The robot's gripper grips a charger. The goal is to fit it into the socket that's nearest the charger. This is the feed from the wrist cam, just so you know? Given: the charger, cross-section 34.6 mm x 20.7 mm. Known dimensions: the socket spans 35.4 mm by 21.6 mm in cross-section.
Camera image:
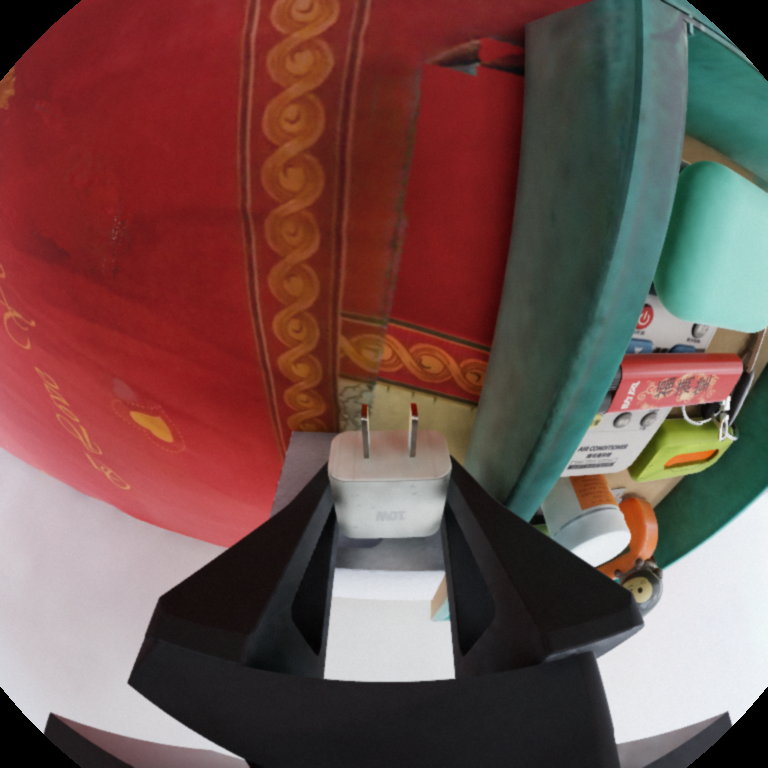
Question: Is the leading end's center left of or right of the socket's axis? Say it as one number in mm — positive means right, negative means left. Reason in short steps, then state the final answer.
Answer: Leading end at [389, 514], socket at [336, 519]
Gap along the axis ≈ 5.4 mm
Pushed straight in, it lands at [389, 520]
Its miss has a component of 52.2 px right
Scale that way ≈ 2.76 px/mm
Offset = 52.2 / 2.76 = 18.9 mm
=> 18.9

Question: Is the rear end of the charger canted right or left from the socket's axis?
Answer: Right

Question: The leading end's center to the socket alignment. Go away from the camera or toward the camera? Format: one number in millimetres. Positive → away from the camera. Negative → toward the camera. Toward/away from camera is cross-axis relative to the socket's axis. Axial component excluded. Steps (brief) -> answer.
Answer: Leading end at [389, 514], socket at [336, 519]
Gap along the axis ≈ 5.4 mm
Pushed straight in, it lands at [389, 520]
Its miss has a component of 9.9 px toward the camera
Scale that way ≈ 2.43 px/mm
Offset = 9.9 / 2.43 = 4.1 mm
=> 4.1

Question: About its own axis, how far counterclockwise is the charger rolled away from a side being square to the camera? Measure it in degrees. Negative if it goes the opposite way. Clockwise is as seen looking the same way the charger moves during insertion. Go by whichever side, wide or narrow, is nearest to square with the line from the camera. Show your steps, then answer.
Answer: Across its leading end, its midline runs from [339, 514] to [438, 512]
Square to the camera, that would run from [339, 513] to [438, 513]
So it's rolled about 2° counterclockwise
=> 2

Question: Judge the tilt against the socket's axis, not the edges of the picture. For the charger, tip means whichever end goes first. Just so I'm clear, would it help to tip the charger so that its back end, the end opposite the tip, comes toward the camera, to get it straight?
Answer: Yes

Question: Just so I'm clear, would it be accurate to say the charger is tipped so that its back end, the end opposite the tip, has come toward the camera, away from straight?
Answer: No

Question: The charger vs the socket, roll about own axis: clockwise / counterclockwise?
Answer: Counterclockwise

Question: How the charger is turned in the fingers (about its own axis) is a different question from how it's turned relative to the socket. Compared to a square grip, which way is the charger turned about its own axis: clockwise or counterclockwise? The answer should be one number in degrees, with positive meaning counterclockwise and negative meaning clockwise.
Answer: 1
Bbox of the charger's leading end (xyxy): [338, 490, 439, 539]
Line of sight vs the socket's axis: 27 degrees
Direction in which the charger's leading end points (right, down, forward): [0.01, 0.84, 0.54]
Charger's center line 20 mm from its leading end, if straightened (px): [388, 485]
